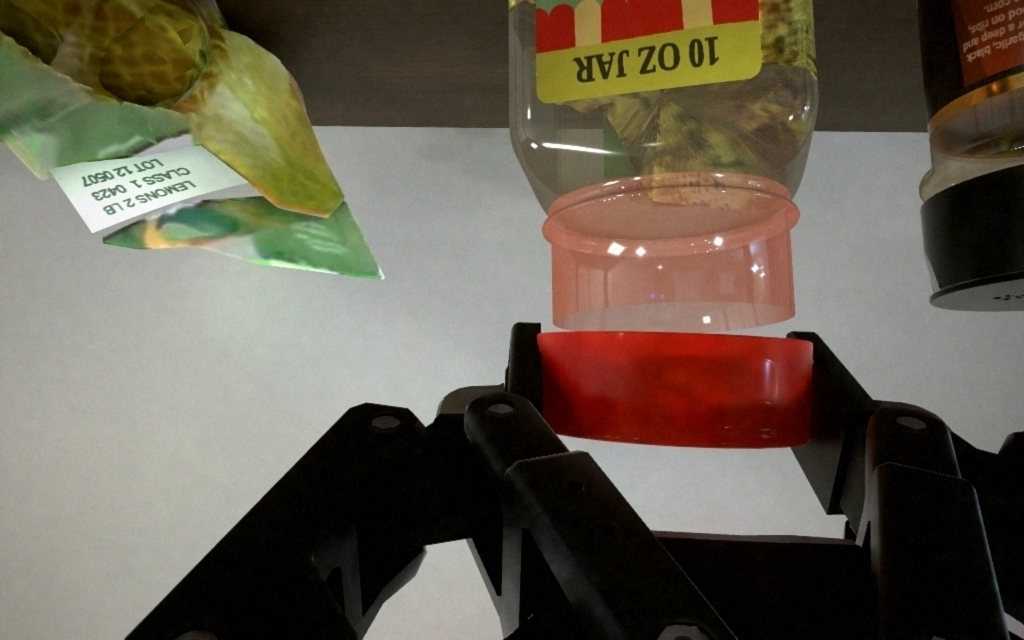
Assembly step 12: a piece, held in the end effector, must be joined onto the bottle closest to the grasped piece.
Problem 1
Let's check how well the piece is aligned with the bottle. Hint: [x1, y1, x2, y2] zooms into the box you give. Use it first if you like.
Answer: [470, 120, 900, 550]
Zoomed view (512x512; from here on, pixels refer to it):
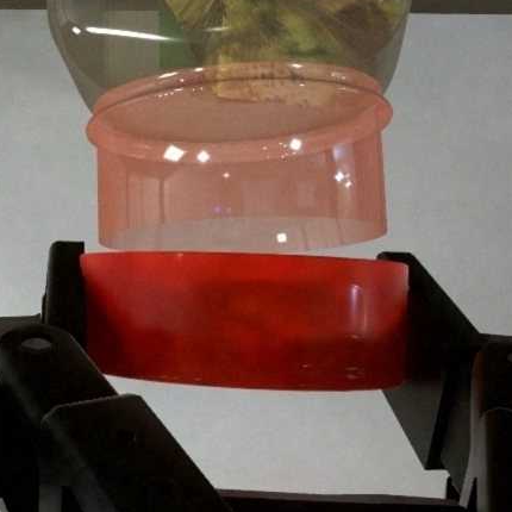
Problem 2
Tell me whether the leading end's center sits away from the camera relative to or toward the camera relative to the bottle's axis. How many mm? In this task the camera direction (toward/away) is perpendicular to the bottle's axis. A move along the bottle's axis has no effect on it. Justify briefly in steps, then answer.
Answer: Leading end at [237, 260], bottle at [233, 133]
Gap along the axis ≈ 21.9 mm
Pushed straight on, it lands at [233, 137]
Its miss has a component of 3.9 px away from the camera
Scale that way ≈ 1.41 px/mm
Offset = 3.9 / 1.41 = 2.8 mm
Final answer: away, 2.8 mm
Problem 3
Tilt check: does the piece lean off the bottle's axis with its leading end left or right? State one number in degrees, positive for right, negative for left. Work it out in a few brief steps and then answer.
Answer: Leading end at [237, 260]
20 mm back along its center line: [234, 375]
If it were straight, that would be at [242, 376]
The difference has a component of 7.6 px left
At about 5.94 px/mm, that's 7.6 / 5.94 = 1.3 mm
Its tail end leans asin(1.3 / 20) = 4° that way, so its leading end points right
Final answer: 4
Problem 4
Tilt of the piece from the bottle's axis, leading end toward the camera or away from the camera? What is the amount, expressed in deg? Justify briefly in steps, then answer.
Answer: If it were straight, the piece would be seen about 84° from end-on
It's seen about 88° from end-on
Its tail end leans 88 - 84 = 4° away from the camera, so its leading end points toward the camera
Final answer: toward, 4°
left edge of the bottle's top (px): [85, 142]
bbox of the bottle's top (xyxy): [85, 87, 393, 167]
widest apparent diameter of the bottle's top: 309 px
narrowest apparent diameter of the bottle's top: 76 px
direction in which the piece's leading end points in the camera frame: [0.04, -1.00, 0.06]
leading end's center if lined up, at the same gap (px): [238, 258]
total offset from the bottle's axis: 2.8 mm
